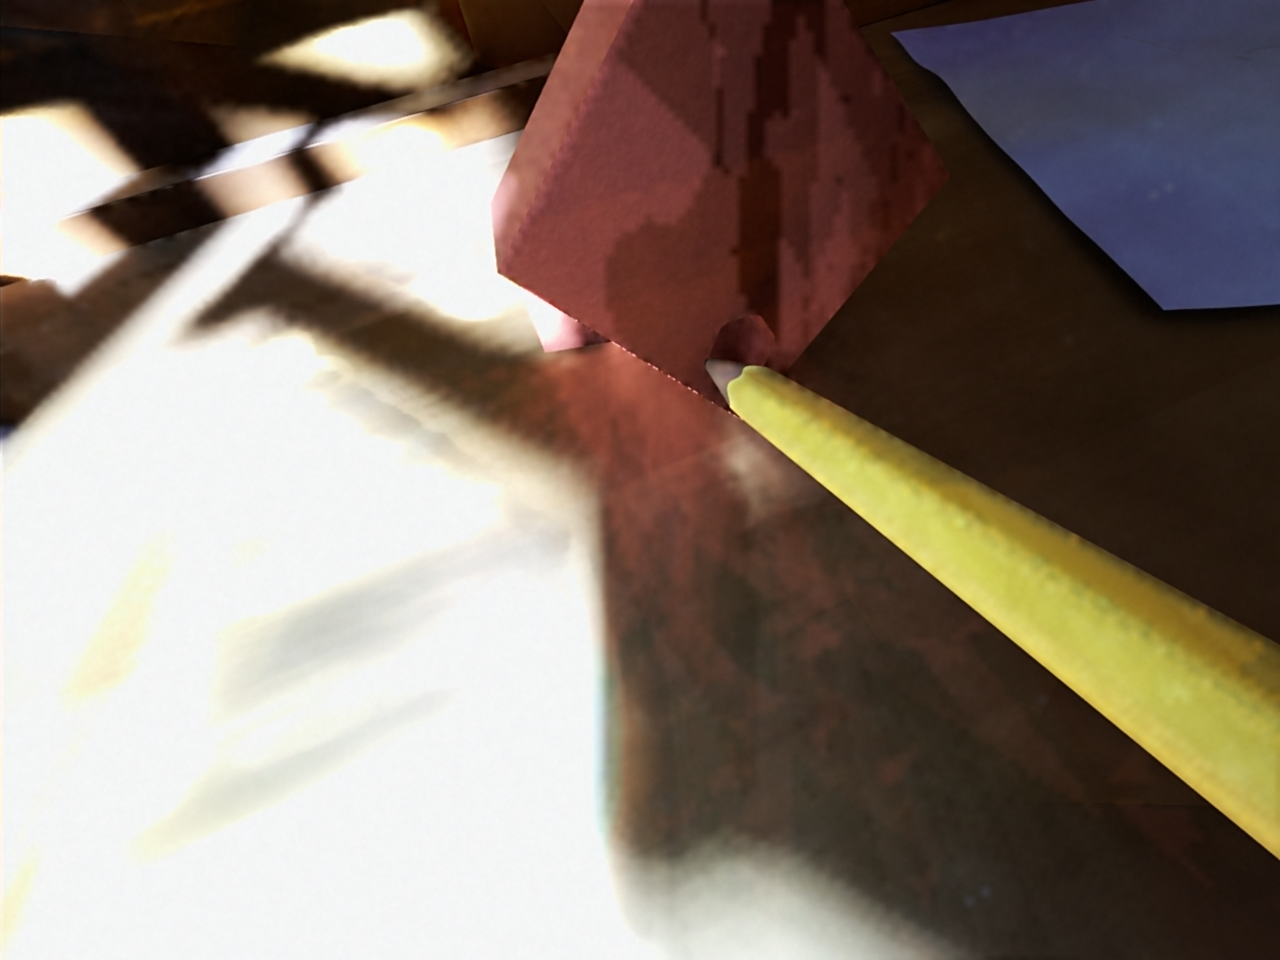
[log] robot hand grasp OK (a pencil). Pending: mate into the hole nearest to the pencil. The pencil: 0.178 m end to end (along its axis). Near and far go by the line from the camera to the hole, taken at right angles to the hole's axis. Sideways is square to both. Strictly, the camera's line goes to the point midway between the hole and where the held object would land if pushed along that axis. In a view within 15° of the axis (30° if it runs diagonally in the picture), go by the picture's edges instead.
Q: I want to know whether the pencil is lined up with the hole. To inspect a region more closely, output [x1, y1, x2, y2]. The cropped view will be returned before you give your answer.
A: [540, 260, 790, 510]
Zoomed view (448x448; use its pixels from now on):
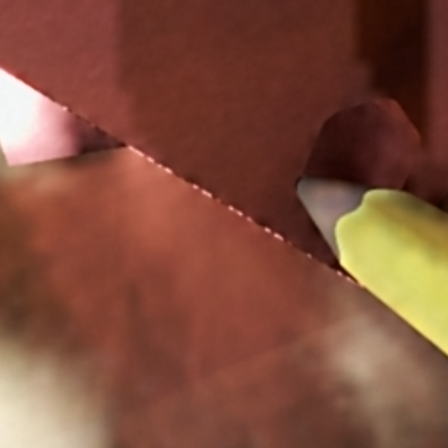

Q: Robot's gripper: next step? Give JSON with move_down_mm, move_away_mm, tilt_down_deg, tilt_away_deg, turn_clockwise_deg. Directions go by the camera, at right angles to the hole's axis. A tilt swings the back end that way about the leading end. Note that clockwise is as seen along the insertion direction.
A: {"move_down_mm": -5.1, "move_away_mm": 3.8, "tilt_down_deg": 6, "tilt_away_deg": 7, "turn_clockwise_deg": 0}

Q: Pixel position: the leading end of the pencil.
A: [302, 183]

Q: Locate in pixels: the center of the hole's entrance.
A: [362, 161]

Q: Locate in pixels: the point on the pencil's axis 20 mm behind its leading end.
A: [405, 253]

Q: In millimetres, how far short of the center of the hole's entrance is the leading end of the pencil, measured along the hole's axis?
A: 1.0 mm

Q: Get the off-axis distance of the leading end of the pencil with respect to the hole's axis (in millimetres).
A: 6.4 mm
